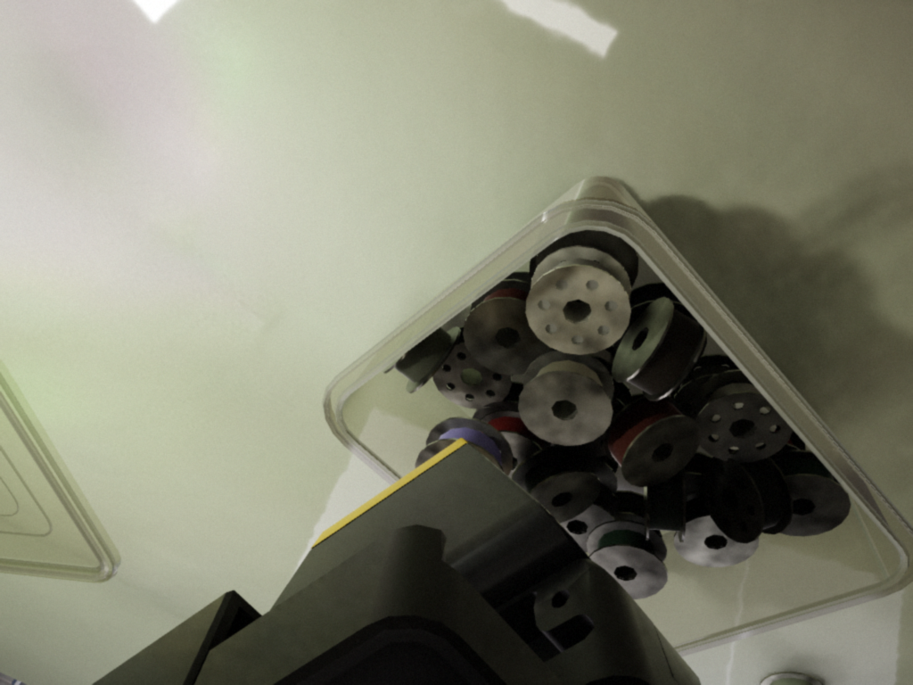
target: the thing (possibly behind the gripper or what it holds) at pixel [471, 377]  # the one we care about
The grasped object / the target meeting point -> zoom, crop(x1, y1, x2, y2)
crop(400, 290, 620, 510)
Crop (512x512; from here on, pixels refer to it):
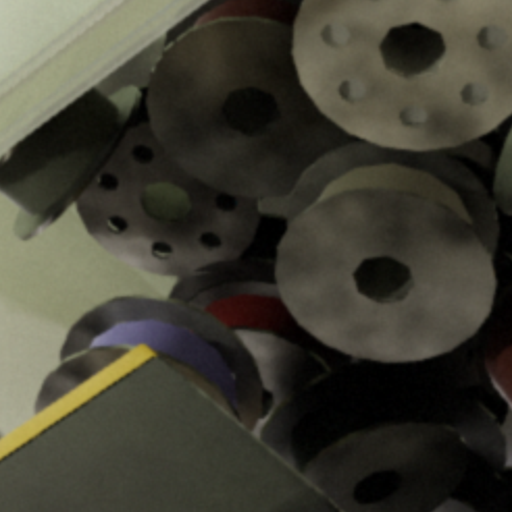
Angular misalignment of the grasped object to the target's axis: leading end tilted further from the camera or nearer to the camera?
Further
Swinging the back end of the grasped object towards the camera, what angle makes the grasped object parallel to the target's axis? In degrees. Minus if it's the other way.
-4
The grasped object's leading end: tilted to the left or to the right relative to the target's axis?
Right
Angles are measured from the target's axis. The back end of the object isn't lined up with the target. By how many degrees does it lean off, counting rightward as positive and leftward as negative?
-4°
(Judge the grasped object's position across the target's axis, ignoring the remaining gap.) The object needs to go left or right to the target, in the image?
Left
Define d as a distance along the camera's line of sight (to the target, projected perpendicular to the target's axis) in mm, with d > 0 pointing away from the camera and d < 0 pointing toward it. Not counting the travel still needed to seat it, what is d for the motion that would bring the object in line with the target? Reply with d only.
-3.8
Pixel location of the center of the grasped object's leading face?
(160, 380)
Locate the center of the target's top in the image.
(165, 203)
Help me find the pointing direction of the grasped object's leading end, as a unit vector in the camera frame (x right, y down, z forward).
[0.26, -0.48, 0.84]
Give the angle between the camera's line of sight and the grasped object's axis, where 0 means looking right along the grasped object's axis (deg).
41°
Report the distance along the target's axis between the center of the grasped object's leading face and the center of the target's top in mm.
22.6 mm
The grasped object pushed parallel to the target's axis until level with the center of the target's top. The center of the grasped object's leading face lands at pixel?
(200, 241)
